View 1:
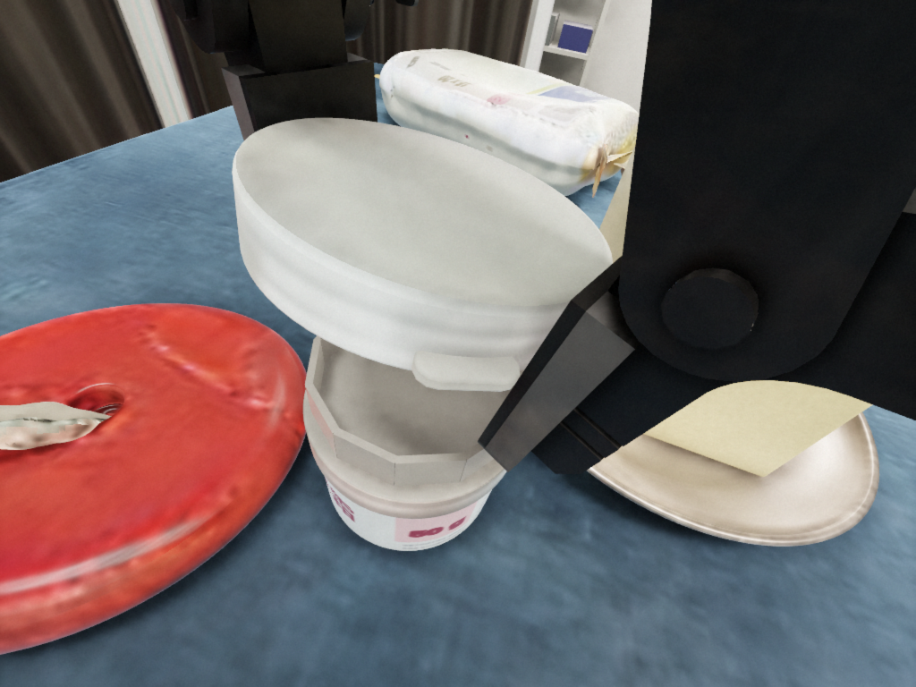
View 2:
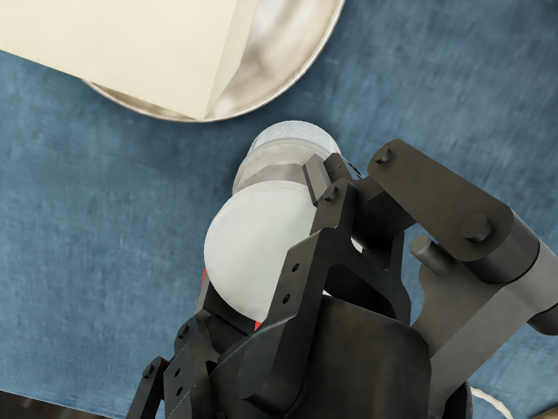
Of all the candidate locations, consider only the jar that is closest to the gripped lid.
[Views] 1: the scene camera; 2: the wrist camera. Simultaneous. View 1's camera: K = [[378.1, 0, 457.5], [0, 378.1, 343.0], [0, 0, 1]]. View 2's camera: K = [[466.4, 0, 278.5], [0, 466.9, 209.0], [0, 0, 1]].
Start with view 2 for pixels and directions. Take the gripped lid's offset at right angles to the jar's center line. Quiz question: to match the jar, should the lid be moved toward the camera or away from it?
Toward it

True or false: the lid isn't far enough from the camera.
False

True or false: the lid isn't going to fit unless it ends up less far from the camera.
True

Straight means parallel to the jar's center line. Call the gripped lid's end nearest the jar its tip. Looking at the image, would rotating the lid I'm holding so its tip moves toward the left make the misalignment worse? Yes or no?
No

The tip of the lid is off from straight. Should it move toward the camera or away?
toward
